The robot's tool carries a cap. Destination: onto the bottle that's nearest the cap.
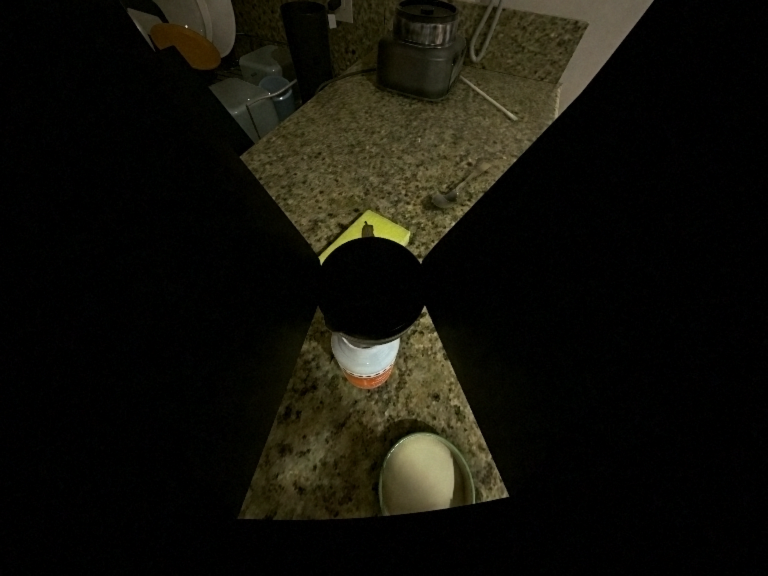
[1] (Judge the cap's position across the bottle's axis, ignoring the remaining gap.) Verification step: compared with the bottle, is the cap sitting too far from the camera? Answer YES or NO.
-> NO
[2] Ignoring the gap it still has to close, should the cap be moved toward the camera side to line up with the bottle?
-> No
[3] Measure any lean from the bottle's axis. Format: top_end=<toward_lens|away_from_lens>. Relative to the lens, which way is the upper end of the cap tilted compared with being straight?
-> top_end=toward_lens
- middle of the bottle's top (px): (364, 326)
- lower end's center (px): (372, 296)
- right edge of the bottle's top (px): (389, 324)
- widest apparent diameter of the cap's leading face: 99 px
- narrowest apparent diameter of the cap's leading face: 92 px
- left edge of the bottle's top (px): (339, 327)
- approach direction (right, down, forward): [-0.04, 0.50, 0.87]
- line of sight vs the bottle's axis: 21°
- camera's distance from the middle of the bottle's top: 16.0 cm
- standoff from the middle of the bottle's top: 61.4 mm
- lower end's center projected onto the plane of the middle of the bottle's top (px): (372, 342)
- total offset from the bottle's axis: 11.7 mm
